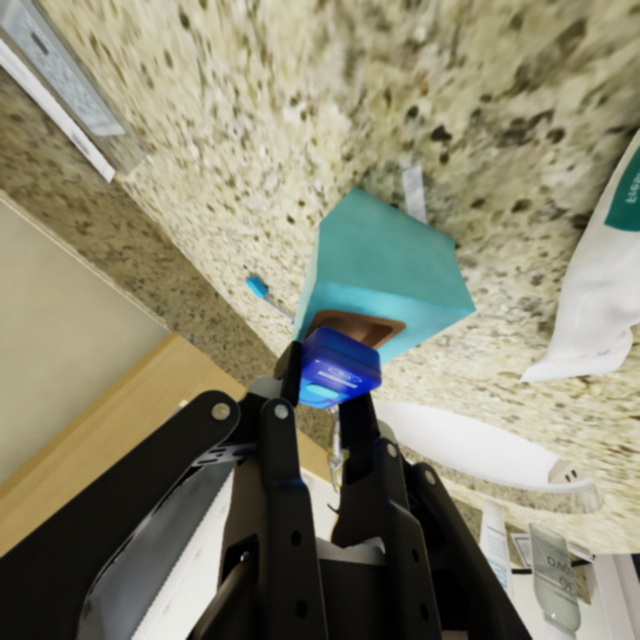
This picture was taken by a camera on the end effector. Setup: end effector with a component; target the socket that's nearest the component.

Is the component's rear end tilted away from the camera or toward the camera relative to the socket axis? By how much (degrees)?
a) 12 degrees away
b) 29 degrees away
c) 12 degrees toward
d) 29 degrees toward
c
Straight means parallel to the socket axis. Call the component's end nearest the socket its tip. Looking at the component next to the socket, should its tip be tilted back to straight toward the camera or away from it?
Its tip should be tilted back toward the camera.
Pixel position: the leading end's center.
(325, 359)
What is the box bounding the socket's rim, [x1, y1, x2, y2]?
[303, 315, 398, 361]
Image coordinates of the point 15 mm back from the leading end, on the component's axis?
(322, 383)
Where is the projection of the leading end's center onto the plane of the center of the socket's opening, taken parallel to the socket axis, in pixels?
(325, 342)
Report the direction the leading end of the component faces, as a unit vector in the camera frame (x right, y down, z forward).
[0.12, -0.74, 0.66]
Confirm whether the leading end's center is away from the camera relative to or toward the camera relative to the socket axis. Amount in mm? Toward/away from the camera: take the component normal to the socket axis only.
Toward, 0.8 mm
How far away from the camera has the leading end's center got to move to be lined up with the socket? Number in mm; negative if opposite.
0.8
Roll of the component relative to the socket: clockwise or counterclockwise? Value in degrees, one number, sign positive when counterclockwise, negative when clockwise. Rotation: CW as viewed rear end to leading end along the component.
-17
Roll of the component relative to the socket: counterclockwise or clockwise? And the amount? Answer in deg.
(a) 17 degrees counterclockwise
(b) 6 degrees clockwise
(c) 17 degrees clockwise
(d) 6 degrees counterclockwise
c
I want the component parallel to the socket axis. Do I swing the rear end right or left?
Right
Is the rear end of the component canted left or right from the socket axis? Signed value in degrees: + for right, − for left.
-4
